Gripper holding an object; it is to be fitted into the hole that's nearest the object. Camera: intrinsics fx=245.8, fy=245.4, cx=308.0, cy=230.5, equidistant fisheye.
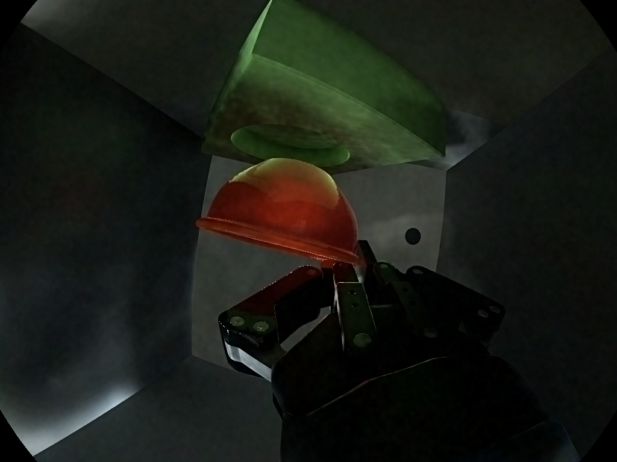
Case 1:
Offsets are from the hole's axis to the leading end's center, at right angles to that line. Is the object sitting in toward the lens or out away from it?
out
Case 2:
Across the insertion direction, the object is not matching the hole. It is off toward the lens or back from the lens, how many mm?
Back from the lens, 5.0 mm.
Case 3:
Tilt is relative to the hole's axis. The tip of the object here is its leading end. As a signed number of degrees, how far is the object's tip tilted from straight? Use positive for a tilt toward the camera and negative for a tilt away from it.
-6.6°
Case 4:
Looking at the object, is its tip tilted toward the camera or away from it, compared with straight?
away
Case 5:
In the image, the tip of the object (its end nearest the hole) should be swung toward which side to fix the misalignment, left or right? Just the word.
left
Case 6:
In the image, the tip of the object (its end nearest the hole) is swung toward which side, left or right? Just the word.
right
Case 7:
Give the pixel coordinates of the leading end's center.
[297, 173]
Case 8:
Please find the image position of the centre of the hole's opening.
[289, 149]
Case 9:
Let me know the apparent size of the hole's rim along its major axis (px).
119 px
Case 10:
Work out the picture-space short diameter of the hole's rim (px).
39 px
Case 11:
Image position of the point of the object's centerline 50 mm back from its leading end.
[278, 245]
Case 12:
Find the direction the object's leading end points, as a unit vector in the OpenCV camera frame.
[0.23, -0.96, 0.13]
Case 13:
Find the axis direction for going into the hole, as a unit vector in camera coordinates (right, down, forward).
[0.15, -0.99, 0.00]
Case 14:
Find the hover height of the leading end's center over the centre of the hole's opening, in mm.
14.8 mm
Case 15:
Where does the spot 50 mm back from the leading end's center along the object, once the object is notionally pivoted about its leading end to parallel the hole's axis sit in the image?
[286, 246]
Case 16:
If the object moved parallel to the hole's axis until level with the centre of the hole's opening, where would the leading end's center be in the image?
[300, 153]
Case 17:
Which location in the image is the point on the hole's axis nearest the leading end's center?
[286, 170]
